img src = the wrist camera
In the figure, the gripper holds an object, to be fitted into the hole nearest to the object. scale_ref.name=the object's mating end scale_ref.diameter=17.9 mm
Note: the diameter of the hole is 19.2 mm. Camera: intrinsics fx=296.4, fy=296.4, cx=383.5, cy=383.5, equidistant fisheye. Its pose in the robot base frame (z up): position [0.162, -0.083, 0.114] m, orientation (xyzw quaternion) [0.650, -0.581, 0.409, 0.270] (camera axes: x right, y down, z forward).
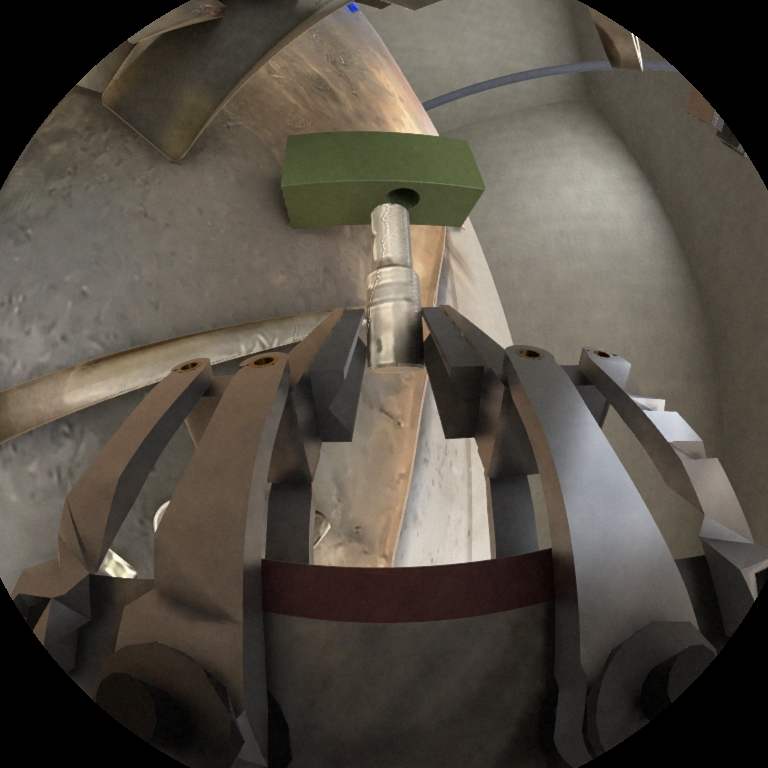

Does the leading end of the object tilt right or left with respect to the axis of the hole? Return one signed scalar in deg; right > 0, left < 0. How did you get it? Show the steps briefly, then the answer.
Leading end at [389, 214]
50 mm back along its center line: [394, 310]
If it were straight, that would be at [401, 310]
The difference has a component of 7.6 px left
At about 2.41 px/mm, that's 7.6 / 2.41 = 3.2 mm
Its back end leans asin(3.2 / 50) = 4° that way, so its leading end points right
So: 4
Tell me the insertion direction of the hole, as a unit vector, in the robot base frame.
[0.99, 0.16, 0.00]
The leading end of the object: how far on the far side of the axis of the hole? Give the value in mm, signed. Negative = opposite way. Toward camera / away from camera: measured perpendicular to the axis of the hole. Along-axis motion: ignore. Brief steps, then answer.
Leading end at [389, 214], hole at [401, 199]
Gap along the axis ≈ 17.3 mm
Pushed straight in, it lands at [386, 188]
Its miss has a component of 12.6 px closer to the camera
Scale that way ≈ 1.2 px/mm
Offset = 12.6 / 1.2 = 10.5 mm
So: -10.5
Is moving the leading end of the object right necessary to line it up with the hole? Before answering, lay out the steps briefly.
Leading end at [389, 214], hole at [401, 199]
Gap along the axis ≈ 17.3 mm
Pushed straight in, it lands at [386, 188]
Its miss has a component of 13.8 px left
Scale that way ≈ 1.94 px/mm
Offset = 13.8 / 1.94 = 7.1 mm
So: yes
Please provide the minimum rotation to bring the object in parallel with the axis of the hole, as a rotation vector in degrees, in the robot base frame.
[0, 3, 2]
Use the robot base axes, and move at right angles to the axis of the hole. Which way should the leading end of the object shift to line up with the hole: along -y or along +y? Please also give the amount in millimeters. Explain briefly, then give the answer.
Move right ≈ 7.1 mm, along [0.07, -0.41, 0.91]
Move farther from the camera ≈ 10.5 mm, along [0.14, -0.90, -0.42]
y: 7.1 × -0.41 + 10.5 × -0.9 = -12.4 mm
So: 12.4 mm -y
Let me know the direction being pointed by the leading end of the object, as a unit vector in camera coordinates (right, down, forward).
[-0.03, -1.00, 0.09]
